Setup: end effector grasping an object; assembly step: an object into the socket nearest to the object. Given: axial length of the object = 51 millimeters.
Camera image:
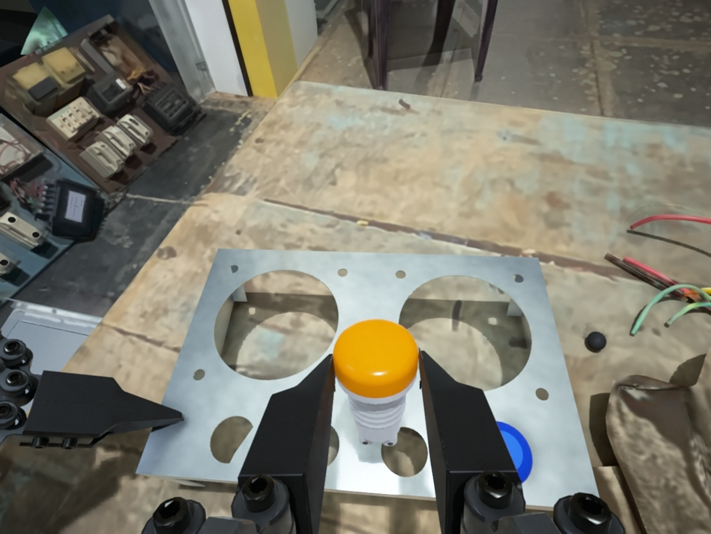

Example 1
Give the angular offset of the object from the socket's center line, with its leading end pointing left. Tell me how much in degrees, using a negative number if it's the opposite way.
0
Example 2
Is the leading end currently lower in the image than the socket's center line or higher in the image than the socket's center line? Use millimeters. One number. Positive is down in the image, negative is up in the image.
1.5
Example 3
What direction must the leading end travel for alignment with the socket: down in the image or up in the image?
Up
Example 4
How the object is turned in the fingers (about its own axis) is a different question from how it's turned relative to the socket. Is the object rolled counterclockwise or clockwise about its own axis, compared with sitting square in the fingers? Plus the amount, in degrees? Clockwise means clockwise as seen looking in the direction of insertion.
Clockwise, 3°
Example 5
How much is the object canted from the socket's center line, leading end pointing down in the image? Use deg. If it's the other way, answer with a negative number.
17
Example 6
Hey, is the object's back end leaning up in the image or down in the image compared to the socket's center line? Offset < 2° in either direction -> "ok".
Up
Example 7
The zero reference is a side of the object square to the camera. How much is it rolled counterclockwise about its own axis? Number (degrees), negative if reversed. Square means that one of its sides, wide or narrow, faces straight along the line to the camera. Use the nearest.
-3
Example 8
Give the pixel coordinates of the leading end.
[378, 433]
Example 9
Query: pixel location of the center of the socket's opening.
[404, 451]
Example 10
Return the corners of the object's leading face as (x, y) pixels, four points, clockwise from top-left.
[361, 419], [395, 420], [396, 448], [359, 446]
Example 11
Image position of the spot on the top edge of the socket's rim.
[402, 426]
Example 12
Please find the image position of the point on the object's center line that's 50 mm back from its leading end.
[375, 342]
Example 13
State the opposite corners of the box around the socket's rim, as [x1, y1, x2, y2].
[381, 426, 428, 477]
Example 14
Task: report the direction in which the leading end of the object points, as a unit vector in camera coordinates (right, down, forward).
[0.05, 0.81, 0.58]
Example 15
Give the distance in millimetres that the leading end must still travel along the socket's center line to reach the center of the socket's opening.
Hard to tell when looking along the axis: probably 18 to 40 mm. A side view would settle it.
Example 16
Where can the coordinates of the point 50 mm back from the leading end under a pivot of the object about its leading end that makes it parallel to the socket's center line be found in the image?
[377, 386]
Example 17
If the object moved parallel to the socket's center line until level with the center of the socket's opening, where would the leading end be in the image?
[378, 454]
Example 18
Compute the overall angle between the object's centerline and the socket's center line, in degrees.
17°
